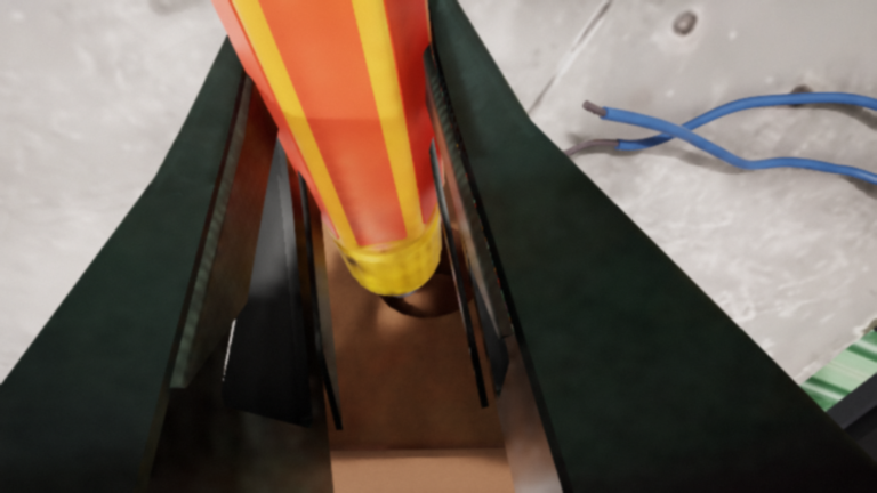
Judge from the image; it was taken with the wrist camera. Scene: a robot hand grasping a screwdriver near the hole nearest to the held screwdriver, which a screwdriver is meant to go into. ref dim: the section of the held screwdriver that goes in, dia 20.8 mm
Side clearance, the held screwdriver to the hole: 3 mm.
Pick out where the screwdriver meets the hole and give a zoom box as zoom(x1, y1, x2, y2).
zoom(120, 0, 600, 480)
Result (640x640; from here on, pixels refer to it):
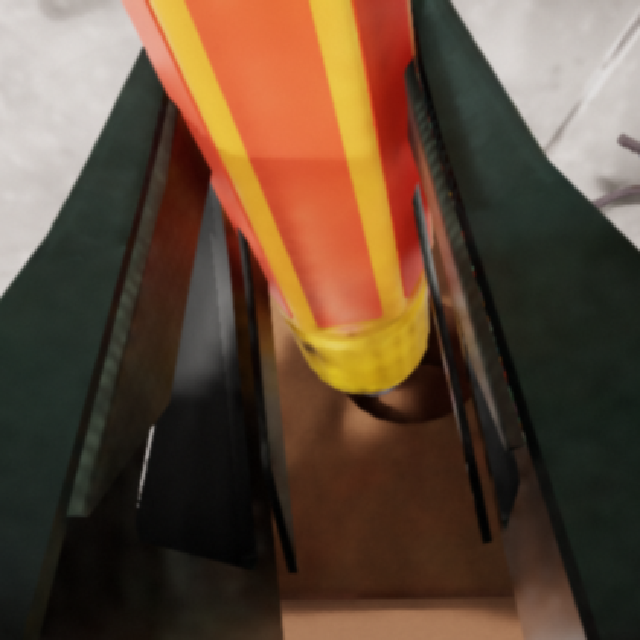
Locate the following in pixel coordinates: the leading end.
(376, 370)
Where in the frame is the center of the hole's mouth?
(412, 358)
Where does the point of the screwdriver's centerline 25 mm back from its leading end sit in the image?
(356, 303)
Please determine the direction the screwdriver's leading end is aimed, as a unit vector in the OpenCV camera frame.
[0.07, 0.44, 0.89]
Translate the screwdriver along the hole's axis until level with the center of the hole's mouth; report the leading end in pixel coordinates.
(377, 374)
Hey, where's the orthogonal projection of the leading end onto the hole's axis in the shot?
(411, 354)
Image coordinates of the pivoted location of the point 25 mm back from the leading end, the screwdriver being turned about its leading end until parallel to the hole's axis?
(361, 278)
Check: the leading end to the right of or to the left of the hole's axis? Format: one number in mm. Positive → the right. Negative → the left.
-6
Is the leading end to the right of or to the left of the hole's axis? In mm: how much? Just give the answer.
Left, 6 mm
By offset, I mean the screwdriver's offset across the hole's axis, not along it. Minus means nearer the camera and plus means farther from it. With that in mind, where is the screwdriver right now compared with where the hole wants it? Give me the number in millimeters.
-2 mm
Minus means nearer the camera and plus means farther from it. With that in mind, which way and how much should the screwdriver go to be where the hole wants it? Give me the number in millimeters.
+2 mm
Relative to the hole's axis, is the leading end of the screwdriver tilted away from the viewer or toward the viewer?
Away
